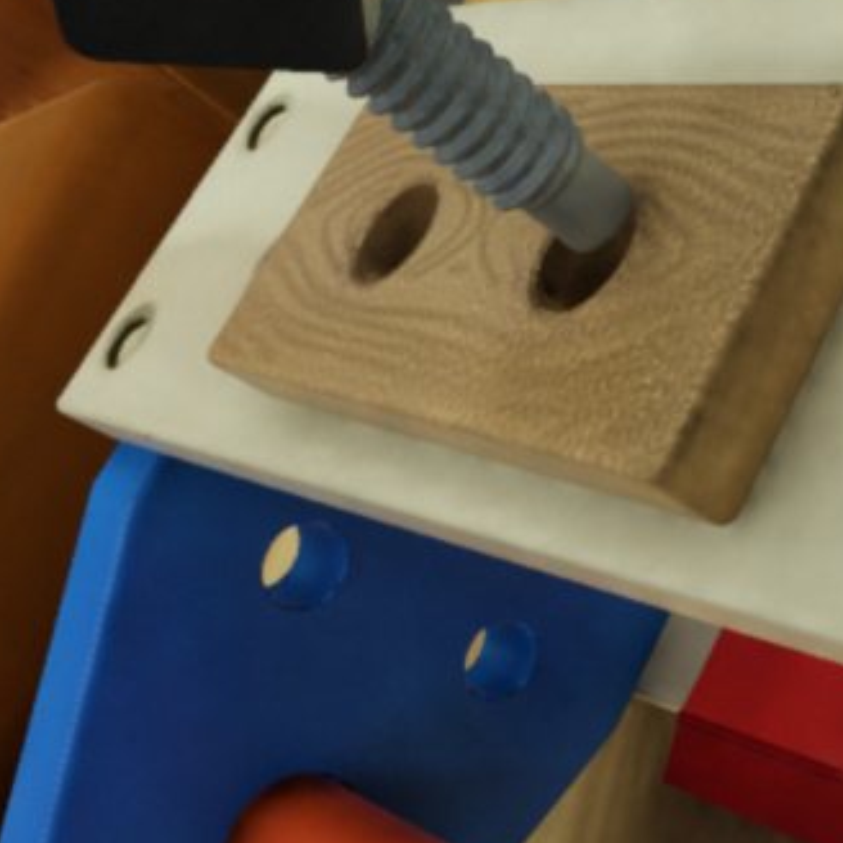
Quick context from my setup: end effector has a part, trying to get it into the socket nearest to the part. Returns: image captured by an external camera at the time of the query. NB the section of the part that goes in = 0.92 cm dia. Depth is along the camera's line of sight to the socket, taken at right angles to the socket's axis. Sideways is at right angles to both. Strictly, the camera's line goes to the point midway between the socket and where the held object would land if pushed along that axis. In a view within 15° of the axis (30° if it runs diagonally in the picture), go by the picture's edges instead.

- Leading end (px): [605, 218]
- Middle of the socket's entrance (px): [582, 251]
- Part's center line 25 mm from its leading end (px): [404, 56]
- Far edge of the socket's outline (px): [555, 230]
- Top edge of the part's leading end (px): [633, 184]
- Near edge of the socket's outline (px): [610, 273]
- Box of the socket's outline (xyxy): [532, 193, 633, 310]
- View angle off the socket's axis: 59°
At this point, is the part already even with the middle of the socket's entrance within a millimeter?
Yes
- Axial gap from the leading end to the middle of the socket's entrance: 1 mm
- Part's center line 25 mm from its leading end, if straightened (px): [404, 65]
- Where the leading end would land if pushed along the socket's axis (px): [610, 222]
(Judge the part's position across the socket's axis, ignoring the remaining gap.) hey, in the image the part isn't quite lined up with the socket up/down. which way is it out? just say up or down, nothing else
up
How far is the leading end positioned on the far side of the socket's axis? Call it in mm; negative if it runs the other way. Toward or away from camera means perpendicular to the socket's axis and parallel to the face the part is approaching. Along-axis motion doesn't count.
-1
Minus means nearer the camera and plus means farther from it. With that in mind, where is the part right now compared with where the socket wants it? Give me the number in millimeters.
-1 mm
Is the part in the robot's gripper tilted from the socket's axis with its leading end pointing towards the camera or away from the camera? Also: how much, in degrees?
Towards, 4°
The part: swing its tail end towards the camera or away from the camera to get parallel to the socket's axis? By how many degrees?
Towards, 4°
